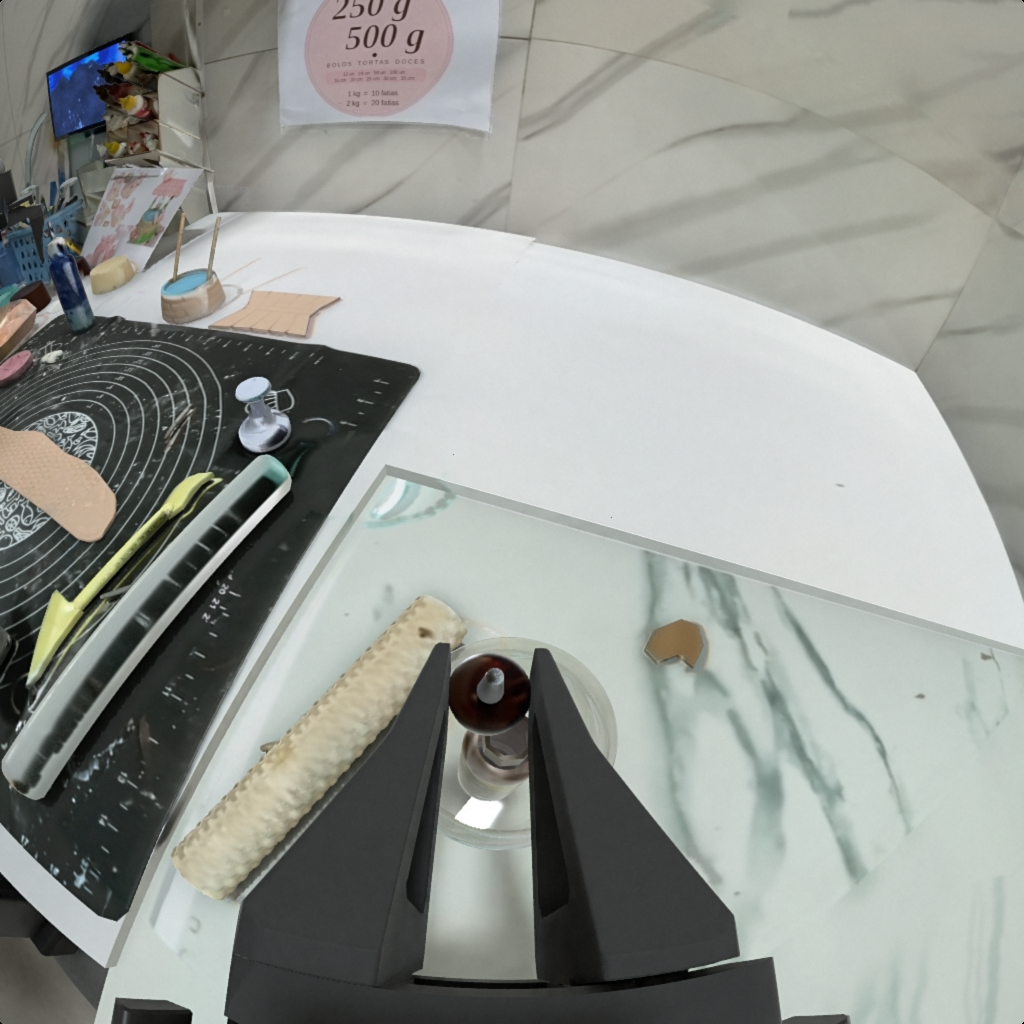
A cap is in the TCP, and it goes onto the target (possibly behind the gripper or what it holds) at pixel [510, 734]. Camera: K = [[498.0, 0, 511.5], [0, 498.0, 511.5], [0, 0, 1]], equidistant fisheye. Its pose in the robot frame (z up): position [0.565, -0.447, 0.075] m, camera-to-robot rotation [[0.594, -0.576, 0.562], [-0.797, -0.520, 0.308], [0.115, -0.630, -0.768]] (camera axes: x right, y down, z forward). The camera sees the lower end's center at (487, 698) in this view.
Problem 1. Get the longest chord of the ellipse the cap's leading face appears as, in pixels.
76 px
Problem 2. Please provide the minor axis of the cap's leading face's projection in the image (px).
73 px
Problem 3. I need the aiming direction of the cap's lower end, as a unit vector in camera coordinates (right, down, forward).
[-0.08, 0.46, 0.89]
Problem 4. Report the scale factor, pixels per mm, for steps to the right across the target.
3.5
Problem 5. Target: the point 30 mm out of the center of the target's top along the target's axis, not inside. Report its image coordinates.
(525, 704)
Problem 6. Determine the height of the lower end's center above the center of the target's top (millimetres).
12 mm
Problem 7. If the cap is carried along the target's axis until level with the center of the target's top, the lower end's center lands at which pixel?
(484, 710)
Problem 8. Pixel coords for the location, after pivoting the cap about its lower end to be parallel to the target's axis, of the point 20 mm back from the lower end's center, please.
(493, 672)
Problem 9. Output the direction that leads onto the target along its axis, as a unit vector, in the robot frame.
[0.00, 0.00, -1.00]
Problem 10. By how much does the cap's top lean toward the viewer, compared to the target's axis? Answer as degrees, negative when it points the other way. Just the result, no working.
+12.1
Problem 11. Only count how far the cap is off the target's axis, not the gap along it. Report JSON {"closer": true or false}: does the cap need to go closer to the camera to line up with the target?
{"closer": true}
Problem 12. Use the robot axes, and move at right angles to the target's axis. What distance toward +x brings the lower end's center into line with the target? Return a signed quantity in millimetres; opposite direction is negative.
-1
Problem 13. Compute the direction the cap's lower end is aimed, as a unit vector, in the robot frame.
[0.19, 0.10, -0.98]
